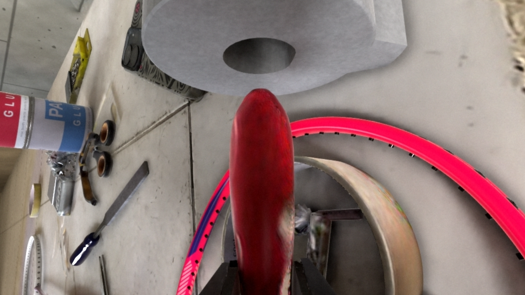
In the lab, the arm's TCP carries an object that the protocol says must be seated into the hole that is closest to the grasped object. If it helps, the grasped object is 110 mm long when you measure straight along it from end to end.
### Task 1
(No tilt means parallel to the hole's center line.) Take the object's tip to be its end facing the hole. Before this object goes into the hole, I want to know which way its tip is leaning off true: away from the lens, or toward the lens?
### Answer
Toward the lens
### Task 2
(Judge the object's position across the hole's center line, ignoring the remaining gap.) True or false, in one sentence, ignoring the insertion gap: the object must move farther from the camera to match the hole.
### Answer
True, it must move farther from the camera.
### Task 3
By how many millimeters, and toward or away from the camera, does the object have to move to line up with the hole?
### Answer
5.9 mm away from the camera.
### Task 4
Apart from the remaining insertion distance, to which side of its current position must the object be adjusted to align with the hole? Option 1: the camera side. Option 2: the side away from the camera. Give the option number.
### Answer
2
